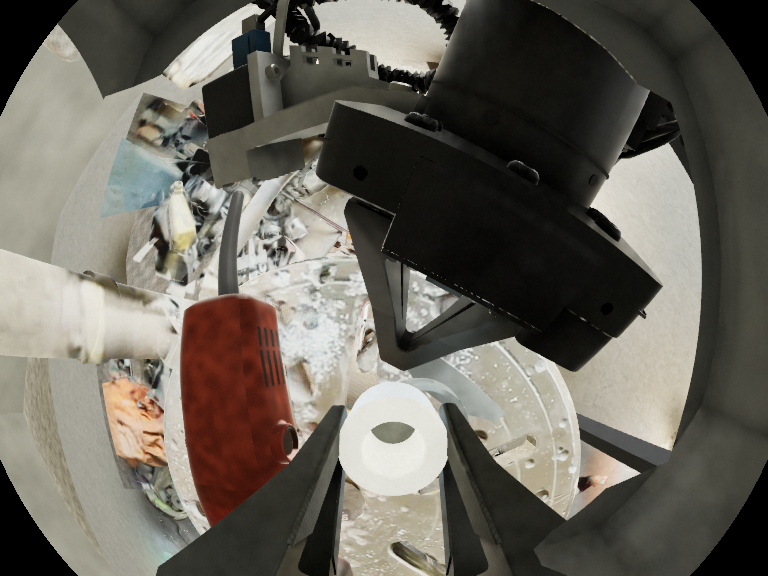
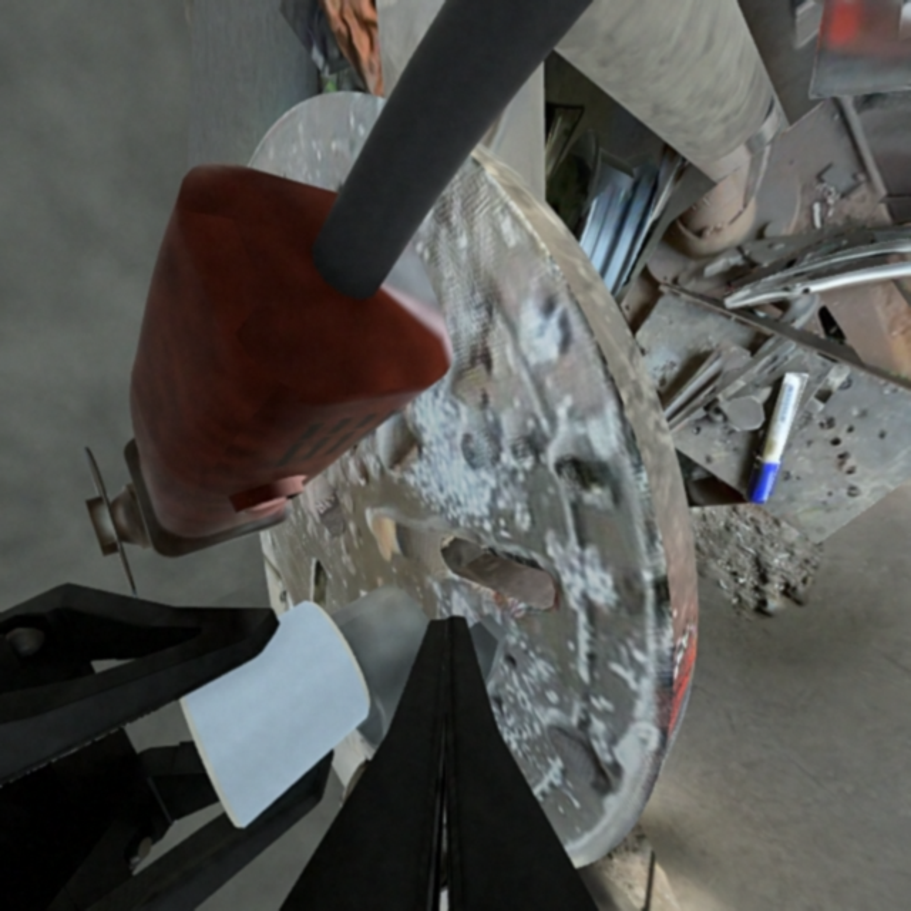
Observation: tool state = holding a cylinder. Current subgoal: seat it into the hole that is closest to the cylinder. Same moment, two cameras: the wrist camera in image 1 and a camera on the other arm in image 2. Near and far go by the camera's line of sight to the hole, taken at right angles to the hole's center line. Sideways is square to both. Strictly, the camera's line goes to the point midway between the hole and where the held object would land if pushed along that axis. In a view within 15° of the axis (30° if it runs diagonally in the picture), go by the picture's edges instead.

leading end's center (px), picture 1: x=392, y=421
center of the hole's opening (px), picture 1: x=422, y=430
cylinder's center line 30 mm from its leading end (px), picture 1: x=393, y=448
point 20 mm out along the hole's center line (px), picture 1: x=424, y=447
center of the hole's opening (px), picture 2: x=349, y=684
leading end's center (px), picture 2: x=337, y=654
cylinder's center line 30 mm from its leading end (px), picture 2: x=216, y=742
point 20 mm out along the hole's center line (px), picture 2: x=278, y=736
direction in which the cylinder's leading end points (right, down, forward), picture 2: [0.70, -0.32, 0.64]
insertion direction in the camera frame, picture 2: [0.72, -0.26, 0.64]
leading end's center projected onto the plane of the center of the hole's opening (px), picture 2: x=342, y=650
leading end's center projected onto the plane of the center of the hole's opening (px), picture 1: x=393, y=420

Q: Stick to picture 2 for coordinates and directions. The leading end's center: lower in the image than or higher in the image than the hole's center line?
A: higher

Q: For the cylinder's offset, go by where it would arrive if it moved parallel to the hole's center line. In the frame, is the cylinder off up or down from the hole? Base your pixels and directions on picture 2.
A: up

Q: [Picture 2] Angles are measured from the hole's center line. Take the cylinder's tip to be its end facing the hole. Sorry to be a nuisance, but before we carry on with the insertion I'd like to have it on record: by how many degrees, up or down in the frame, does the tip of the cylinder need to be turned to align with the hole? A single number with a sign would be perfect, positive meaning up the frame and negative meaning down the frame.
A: -3°

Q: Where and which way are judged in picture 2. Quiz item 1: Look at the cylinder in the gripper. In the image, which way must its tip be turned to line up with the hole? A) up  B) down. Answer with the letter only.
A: B

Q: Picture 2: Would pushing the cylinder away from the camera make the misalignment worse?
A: No

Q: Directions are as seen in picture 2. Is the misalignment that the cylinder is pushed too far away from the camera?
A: No
